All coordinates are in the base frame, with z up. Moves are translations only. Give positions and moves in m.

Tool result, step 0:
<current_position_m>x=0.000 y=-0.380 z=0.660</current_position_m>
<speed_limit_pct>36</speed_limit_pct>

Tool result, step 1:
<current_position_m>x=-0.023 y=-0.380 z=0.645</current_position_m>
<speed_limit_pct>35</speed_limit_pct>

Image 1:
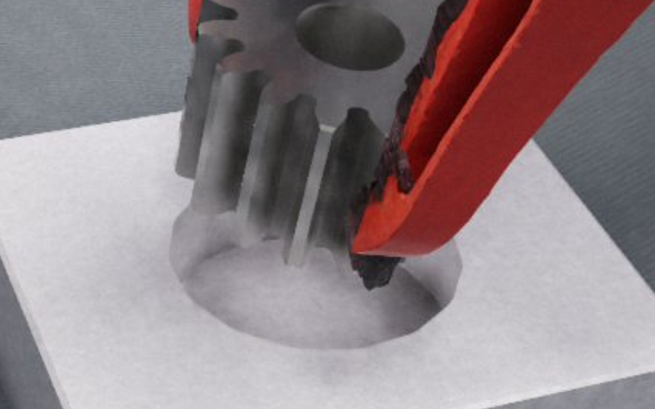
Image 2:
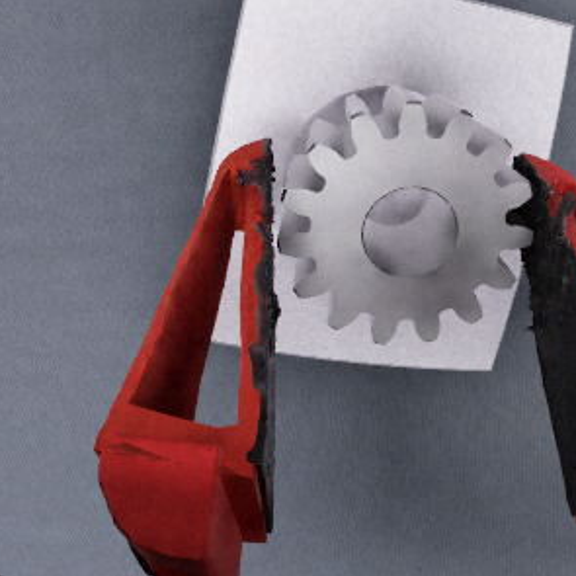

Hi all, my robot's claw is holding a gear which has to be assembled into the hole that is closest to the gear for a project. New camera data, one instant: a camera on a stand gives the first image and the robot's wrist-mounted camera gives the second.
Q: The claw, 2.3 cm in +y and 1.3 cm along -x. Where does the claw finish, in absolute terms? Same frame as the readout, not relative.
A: x=-0.036 y=-0.357 z=0.645
